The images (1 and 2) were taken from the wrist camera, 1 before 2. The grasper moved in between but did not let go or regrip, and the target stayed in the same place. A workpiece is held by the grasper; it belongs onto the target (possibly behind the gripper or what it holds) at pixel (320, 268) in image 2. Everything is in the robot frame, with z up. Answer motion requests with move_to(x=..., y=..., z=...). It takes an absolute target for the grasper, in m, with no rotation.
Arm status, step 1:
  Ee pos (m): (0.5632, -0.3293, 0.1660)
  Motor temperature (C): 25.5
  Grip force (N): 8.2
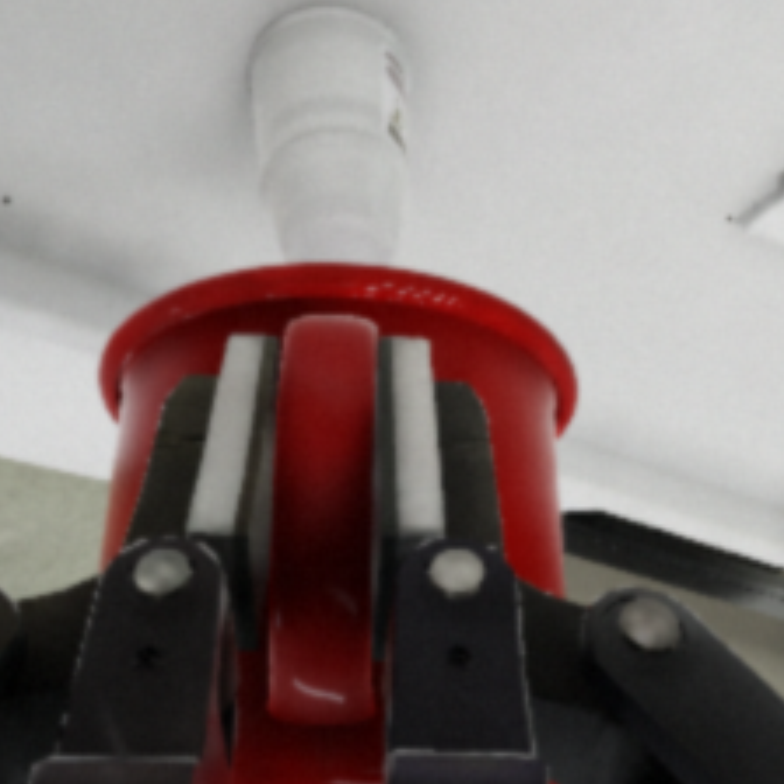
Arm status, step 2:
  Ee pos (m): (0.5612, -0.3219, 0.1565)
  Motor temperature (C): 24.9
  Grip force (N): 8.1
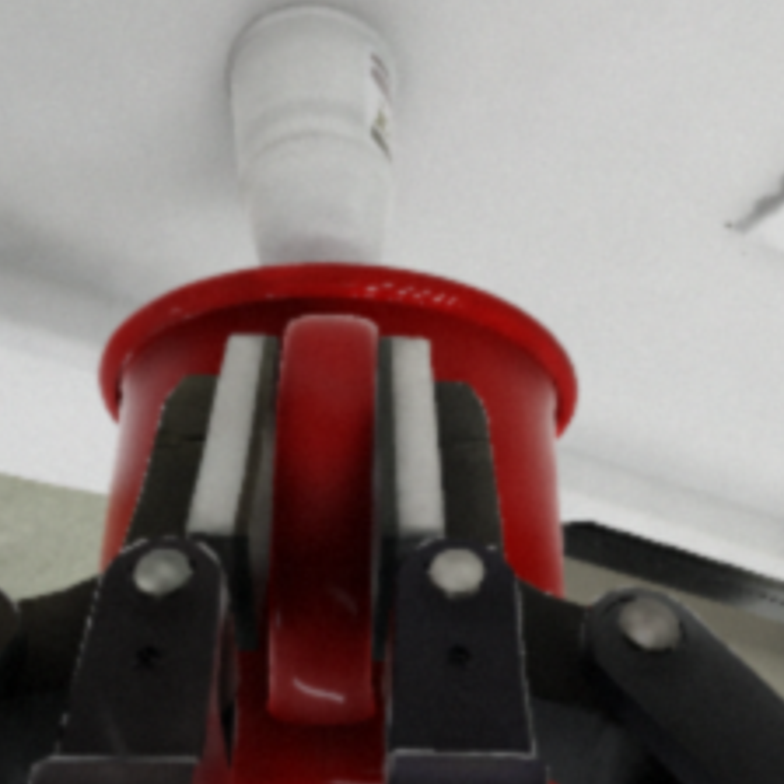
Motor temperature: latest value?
24.9 C

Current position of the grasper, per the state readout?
(0.5612, -0.3219, 0.1565)

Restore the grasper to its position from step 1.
move_to(x=0.5632, y=-0.3293, z=0.1660)

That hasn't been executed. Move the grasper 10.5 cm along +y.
move_to(x=0.5612, y=-0.2169, z=0.1565)

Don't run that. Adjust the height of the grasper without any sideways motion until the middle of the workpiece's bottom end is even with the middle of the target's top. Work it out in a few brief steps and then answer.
Now at (0.5612, -0.3219, 0.1565)
Move by (0.0000, 0.0000, -0.0405)
x: 0.5612 + 0.0000 = 0.5612
y: -0.3219 + 0.0000 = -0.3219
z: 0.1565 - 0.0405 = 0.1160
Final answer: move_to(x=0.5612, y=-0.3219, z=0.1160)
